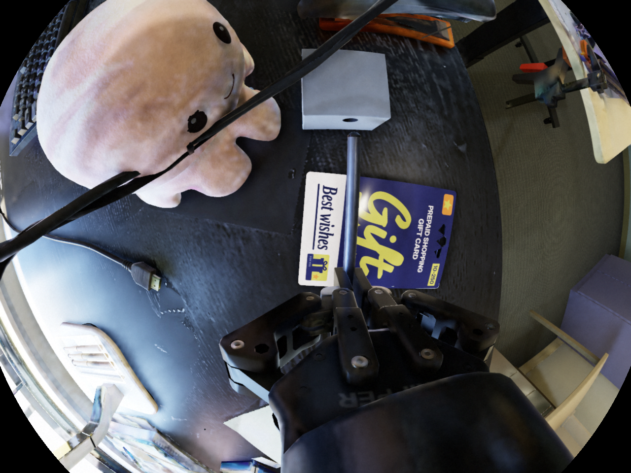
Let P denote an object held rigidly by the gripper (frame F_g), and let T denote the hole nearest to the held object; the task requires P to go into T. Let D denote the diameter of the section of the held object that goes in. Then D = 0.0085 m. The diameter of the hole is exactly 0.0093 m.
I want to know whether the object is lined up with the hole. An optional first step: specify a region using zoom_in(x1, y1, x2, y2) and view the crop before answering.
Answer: zoom_in(310, 90, 410, 190)
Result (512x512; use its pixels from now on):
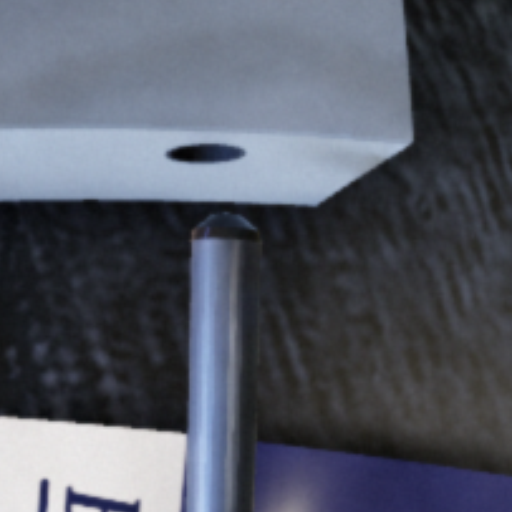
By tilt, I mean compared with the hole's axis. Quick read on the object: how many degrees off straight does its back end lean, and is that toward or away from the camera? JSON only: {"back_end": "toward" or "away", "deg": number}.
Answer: {"back_end": "away", "deg": 4.0}
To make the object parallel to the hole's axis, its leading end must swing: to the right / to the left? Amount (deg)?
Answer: Left, 2.7 degrees
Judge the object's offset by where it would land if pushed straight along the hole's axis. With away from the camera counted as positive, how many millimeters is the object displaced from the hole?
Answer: -7.9 mm
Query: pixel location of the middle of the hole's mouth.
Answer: (205, 153)
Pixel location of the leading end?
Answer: (226, 212)
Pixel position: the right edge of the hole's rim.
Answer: (241, 153)
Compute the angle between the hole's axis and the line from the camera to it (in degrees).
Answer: 75.7 degrees
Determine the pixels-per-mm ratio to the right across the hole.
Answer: 7.8
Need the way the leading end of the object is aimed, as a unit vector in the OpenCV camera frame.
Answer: [0.00, -0.95, -0.31]
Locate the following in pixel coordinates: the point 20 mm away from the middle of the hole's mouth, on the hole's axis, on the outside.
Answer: (211, 304)
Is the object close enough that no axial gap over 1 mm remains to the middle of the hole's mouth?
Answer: No
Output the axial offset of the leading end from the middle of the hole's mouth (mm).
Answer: 9.6 mm
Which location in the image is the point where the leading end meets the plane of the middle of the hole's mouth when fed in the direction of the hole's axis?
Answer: (223, 138)
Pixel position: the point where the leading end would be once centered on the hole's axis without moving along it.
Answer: (208, 225)
